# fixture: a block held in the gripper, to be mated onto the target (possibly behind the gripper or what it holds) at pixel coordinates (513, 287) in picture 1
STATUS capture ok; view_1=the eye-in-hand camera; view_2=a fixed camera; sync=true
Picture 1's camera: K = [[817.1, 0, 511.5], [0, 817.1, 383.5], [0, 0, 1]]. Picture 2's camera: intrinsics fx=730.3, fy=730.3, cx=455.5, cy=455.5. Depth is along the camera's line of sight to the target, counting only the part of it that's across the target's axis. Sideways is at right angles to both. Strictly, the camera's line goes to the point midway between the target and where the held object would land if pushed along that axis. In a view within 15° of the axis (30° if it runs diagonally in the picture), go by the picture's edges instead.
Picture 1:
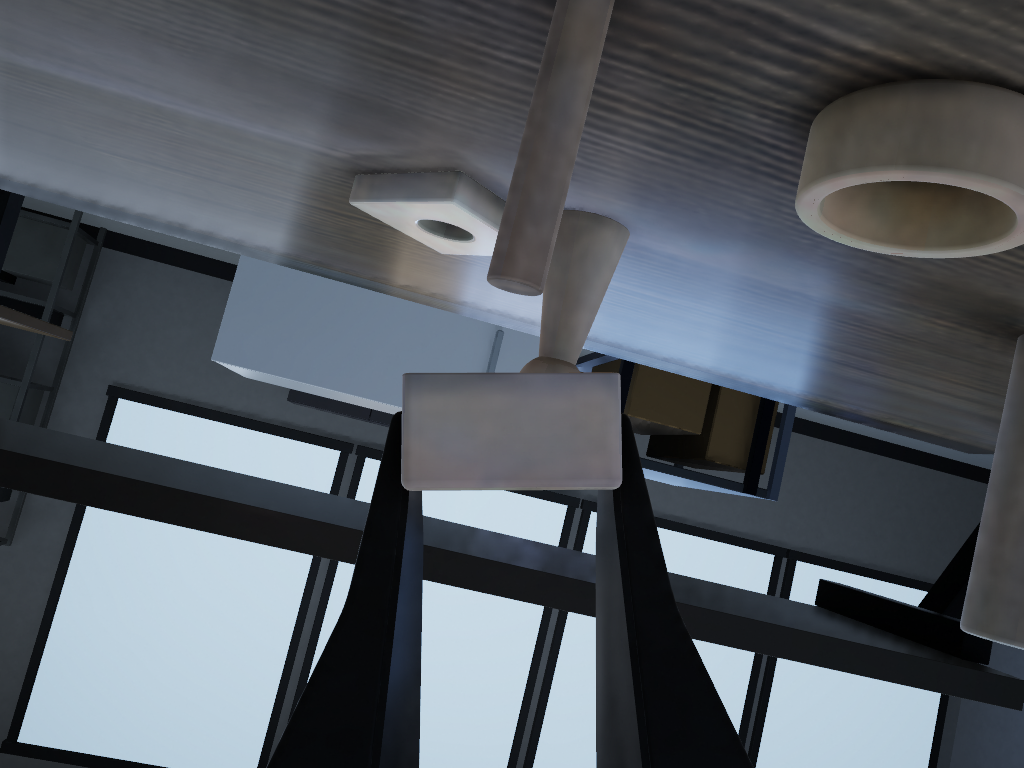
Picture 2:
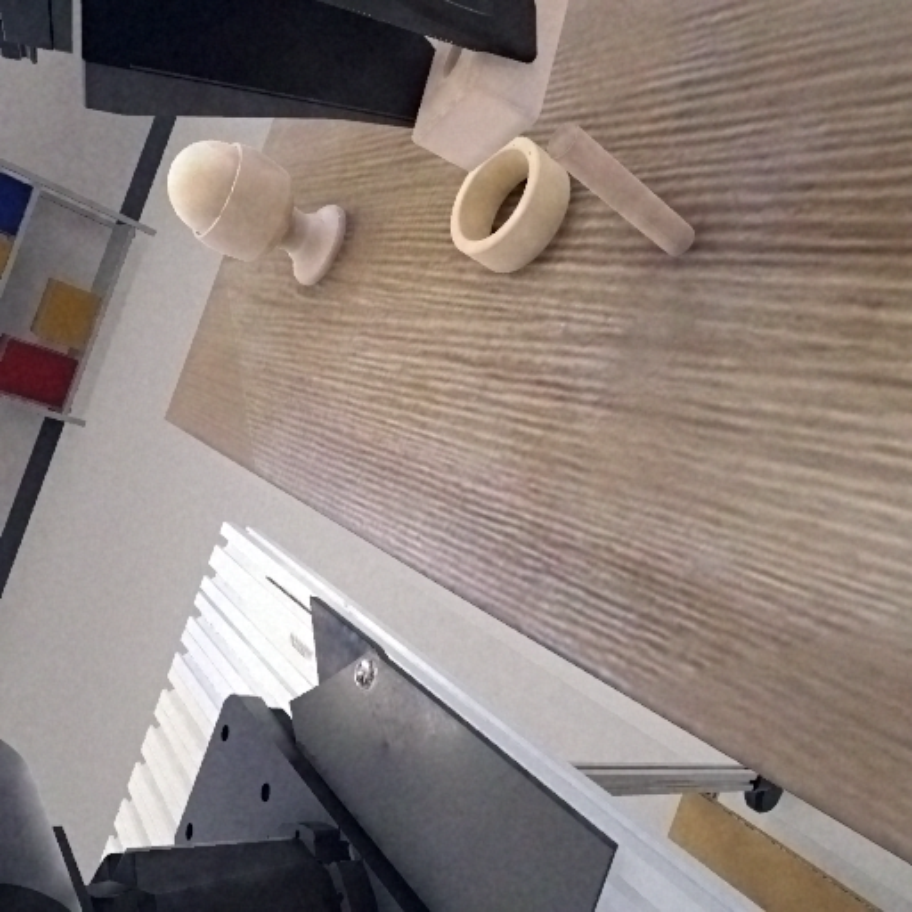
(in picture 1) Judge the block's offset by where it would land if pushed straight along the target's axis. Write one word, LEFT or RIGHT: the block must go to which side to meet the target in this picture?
LEFT
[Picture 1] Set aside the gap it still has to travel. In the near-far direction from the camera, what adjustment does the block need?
Move it nearer the camera.
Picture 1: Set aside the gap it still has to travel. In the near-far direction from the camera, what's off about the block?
It's too far from the camera.
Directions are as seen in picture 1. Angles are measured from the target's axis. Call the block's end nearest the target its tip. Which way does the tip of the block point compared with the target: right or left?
Left
